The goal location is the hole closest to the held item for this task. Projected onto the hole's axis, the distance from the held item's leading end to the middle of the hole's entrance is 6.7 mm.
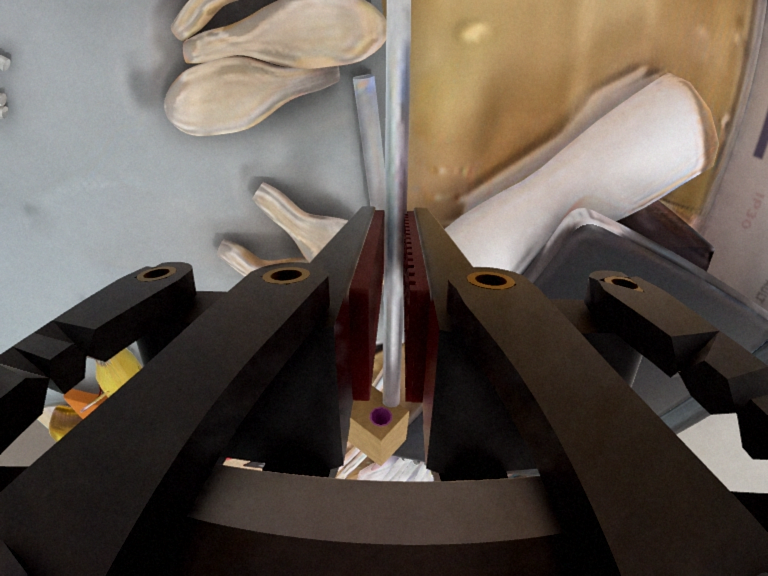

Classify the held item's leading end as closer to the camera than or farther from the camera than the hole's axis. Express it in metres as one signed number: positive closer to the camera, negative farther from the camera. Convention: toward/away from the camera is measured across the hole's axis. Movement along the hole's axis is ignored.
-0.0034
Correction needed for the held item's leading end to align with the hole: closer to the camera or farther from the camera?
closer
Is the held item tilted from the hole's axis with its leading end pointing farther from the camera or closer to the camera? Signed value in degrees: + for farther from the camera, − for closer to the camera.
-15.4
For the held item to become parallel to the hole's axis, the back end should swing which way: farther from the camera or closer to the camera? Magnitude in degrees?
15.4 degrees closer
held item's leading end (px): [391, 401]
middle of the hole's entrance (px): [380, 416]
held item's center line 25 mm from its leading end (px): [392, 353]
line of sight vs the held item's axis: 46.2 degrees
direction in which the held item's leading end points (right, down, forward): [-0.01, 0.89, 0.45]
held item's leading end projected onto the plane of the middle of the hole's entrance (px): [390, 409]
